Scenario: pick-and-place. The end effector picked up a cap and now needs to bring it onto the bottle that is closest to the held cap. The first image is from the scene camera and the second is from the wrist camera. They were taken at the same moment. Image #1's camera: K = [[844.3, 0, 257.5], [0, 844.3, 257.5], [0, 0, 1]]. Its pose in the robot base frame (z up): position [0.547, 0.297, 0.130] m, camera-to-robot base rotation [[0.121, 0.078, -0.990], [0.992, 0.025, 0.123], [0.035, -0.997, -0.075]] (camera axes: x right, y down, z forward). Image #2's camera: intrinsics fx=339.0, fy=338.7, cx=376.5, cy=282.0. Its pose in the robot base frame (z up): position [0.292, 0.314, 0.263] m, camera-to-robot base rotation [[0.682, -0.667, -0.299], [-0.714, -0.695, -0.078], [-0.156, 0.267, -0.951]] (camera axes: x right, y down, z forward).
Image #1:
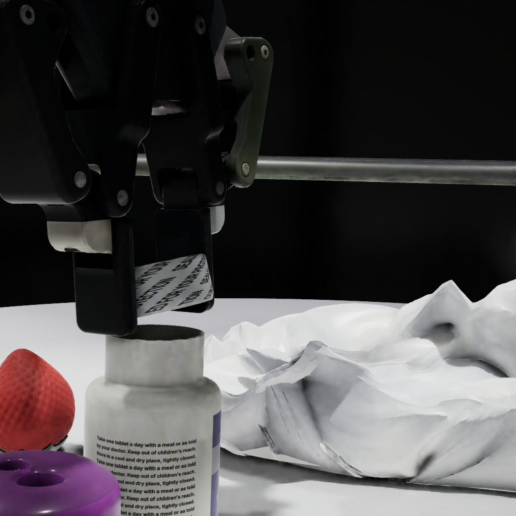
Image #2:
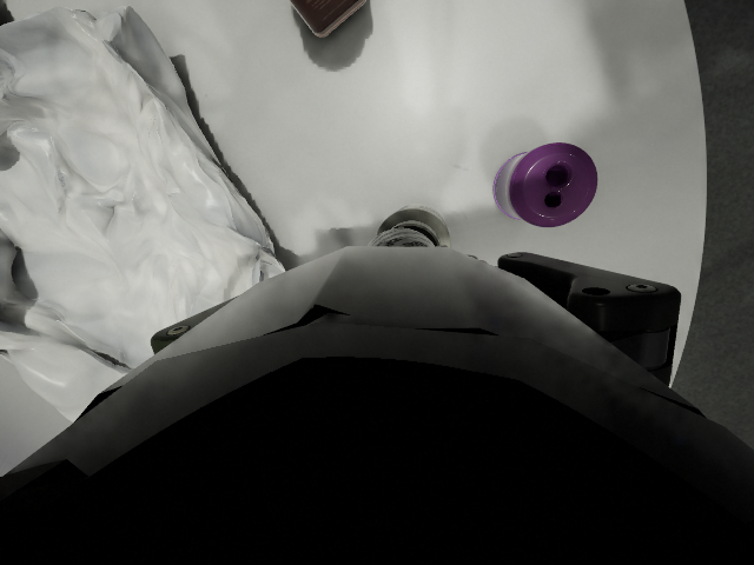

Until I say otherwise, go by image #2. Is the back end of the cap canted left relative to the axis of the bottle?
no

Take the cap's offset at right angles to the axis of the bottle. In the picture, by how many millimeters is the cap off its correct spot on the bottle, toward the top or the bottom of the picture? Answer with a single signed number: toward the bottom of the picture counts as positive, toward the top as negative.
+3.1 mm

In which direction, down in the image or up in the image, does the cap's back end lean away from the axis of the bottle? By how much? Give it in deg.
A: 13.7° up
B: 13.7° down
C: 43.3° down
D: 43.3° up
B

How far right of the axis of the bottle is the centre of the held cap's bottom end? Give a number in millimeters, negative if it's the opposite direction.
-4.4

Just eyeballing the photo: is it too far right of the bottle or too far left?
It's too far left.
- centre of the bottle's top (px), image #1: [155, 332]
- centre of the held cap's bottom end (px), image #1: [158, 310]
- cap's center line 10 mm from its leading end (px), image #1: [152, 282]
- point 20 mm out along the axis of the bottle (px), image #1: [156, 273]
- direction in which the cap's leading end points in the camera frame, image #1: [0.21, 0.98, 0.00]
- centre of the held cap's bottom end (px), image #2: [400, 262]
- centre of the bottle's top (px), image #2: [409, 254]
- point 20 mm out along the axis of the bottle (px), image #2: [407, 262]
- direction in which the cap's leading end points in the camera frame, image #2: [0.05, -0.49, 0.87]
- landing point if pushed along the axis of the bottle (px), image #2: [401, 259]
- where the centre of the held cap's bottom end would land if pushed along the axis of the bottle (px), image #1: [158, 329]
